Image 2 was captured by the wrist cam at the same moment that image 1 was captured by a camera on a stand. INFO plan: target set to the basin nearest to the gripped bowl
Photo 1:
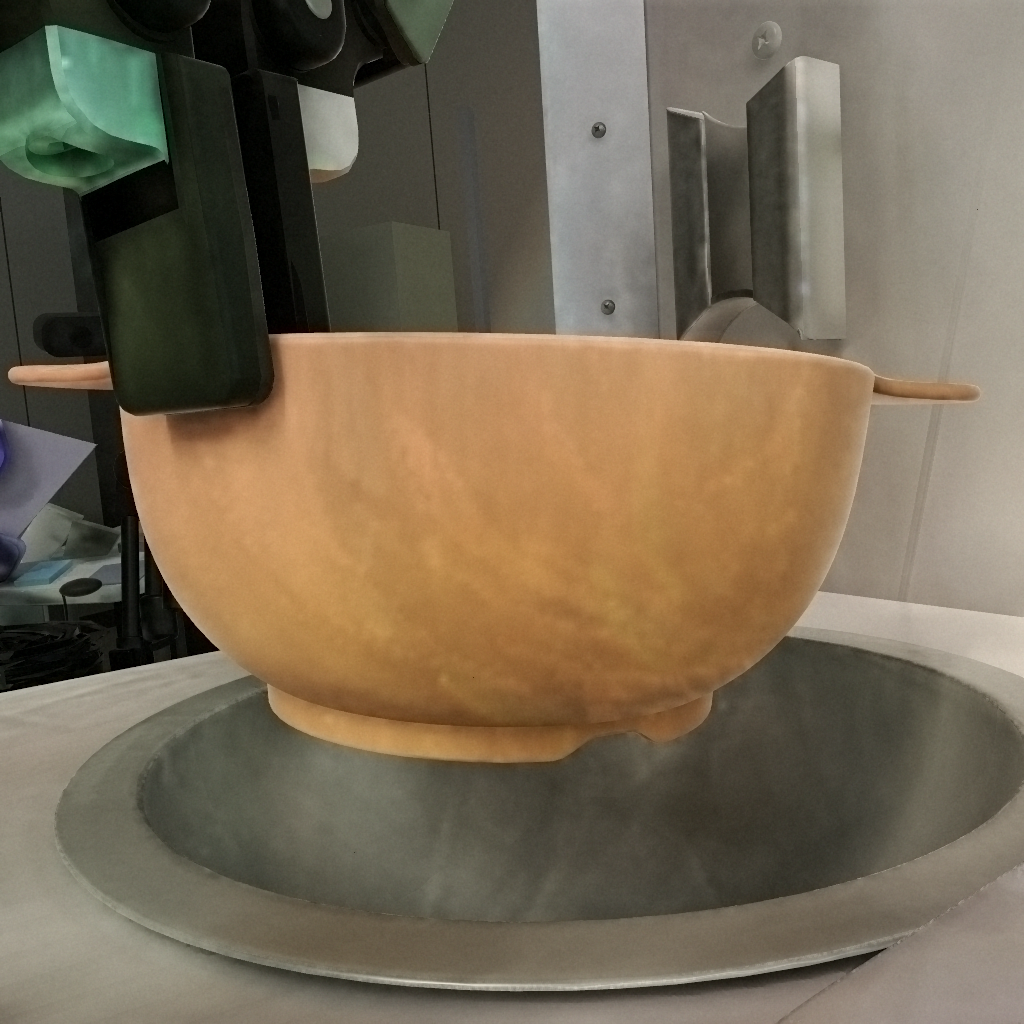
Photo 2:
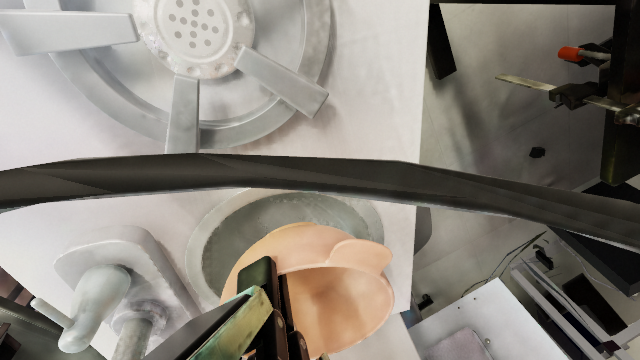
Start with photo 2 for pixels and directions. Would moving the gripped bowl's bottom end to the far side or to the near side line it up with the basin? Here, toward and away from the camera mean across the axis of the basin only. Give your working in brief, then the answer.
Photo 2: leading end at [299, 254], basin at [291, 261]
Photo 1: leading end at [491, 695], basin at [572, 719]
Let g be the gap along the axis, d the offset away from photo 2's camera, and s the offset to the right in photo 2
s ≈ 7.5 mm
In photo 2 it looks -4.0 mm out along the axis: 0.75 g + 0.67 d - 0.01 s = -4.0
In photo 1 it looks -13.9 mm across the axis (right is positive): 0.81 d - 0.58 s = -13.9
Solving: g = 5.3 mm, d = -11.8 mm
Answer: Far side

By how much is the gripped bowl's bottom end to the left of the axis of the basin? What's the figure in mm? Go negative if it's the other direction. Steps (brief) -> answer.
Leading end at [299, 254], basin at [291, 261]
Gap along the axis ≈ 5.2 mm
Pushed straight in, it lands at [298, 249]
Its miss has a component of 9.0 px right
Scale that way ≈ 1.2 px/mm
Offset = 9.0 / 1.2 = 7.5 mm
Answer: -7.5

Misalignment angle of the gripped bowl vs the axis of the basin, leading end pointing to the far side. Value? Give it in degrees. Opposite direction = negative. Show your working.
Leading end at [299, 254]
50 mm back along its center line: [309, 312]
If it were straight, that would be at [310, 309]
The difference has a component of 3.3 px to the far side
At about 0.87 px/mm, that's 3.3 / 0.87 = 3.8 mm
Its rear end leans asin(3.8 / 50) = 4° that way, so its leading end points to the near side
Answer: -4

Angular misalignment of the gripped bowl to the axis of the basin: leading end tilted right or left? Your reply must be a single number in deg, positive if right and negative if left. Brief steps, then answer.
Leading end at [299, 254]
50 mm back along its center line: [309, 312]
If it were straight, that would be at [310, 309]
The difference has a component of 1.6 px left
At about 1.48 px/mm, that's 1.6 / 1.48 = 1.1 mm
Its rear end leans asin(1.1 / 50) = 1° that way, so its leading end points right
Answer: 1
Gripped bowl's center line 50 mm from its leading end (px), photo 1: [495, 406]
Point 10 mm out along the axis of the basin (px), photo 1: [569, 663]
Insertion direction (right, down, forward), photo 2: [-0.20, -0.54, 0.82]
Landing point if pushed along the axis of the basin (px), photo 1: [493, 724]
